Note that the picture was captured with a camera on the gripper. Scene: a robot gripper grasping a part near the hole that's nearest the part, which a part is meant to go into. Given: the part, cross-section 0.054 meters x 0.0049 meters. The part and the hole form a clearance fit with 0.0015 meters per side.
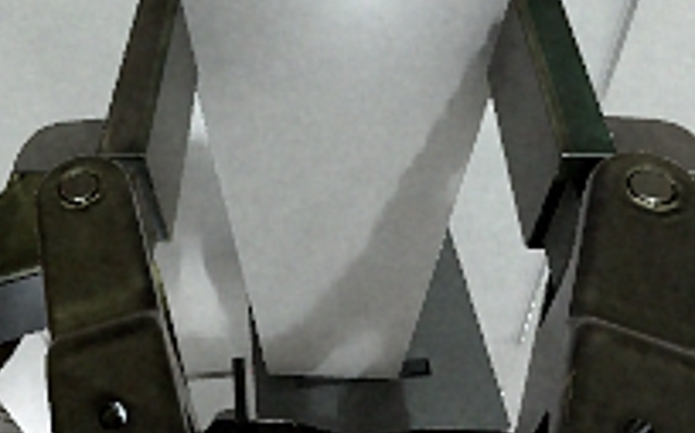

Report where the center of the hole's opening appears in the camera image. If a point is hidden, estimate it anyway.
(361, 373)

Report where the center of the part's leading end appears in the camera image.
(332, 370)

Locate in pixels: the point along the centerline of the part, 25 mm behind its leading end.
(333, 354)

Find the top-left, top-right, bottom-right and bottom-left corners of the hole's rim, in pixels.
(293, 371), (427, 357), (432, 375), (295, 389)

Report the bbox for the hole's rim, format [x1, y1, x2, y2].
[293, 357, 432, 389]

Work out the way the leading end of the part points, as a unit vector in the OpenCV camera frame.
[0.10, 0.55, 0.83]

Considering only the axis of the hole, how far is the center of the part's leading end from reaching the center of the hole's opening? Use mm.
Can't tell exactly from this far: roughly 0 to 29 mm. A closer look would settle it.

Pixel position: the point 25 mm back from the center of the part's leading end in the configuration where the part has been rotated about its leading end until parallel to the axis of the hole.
(331, 342)

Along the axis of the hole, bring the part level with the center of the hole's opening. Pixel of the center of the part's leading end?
(332, 371)

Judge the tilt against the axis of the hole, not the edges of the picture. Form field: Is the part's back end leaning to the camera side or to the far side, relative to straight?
The back end leans 11° to the camera side.

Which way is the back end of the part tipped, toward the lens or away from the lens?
Toward the lens

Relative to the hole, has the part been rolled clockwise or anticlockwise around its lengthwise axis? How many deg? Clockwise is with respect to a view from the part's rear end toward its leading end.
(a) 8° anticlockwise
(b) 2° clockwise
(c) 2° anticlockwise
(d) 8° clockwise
d

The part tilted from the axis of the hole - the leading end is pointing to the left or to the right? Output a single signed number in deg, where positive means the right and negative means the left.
-1

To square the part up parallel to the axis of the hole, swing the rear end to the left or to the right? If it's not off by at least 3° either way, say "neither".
neither
